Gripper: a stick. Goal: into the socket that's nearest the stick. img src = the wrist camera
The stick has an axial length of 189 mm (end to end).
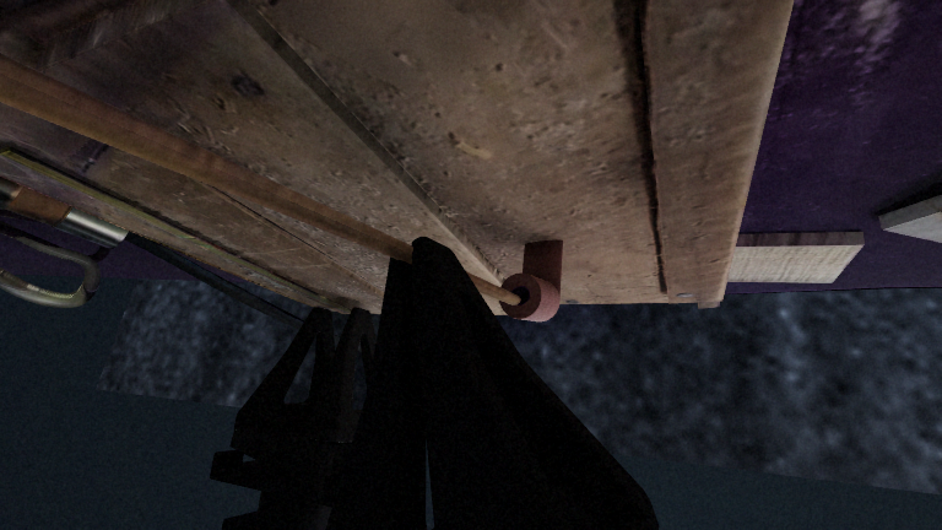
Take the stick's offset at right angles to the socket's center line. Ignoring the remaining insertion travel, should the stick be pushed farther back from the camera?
No.
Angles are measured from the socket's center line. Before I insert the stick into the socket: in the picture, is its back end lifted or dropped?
Lifted
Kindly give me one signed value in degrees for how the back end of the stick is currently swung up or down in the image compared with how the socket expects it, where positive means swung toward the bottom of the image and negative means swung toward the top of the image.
-4°
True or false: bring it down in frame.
False
